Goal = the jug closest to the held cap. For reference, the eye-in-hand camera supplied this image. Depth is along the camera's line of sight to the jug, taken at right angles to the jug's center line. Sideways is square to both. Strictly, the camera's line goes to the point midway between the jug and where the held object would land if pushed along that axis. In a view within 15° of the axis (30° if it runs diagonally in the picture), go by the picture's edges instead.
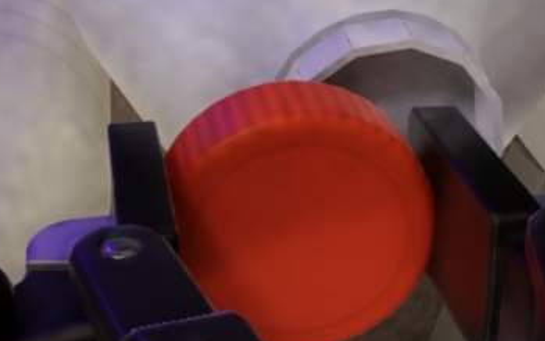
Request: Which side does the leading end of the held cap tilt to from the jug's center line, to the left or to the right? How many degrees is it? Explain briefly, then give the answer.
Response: Leading end at (282, 195)
10 mm back along its center line: (295, 230)
If it were straight, that would be at (293, 231)
The difference has a component of 1.8 px to the right
At about 7.0 px/mm, that's 1.8 / 7.0 = 0.3 mm
Its tail end leans asin(0.3 / 10) = 2° that way, so its leading end points to the left
Final answer: Left, 2°
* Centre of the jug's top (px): (391, 142)
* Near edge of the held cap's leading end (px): (235, 87)
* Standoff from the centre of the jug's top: 4.5 mm
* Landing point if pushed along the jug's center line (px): (278, 181)
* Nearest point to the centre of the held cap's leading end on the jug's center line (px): (398, 156)
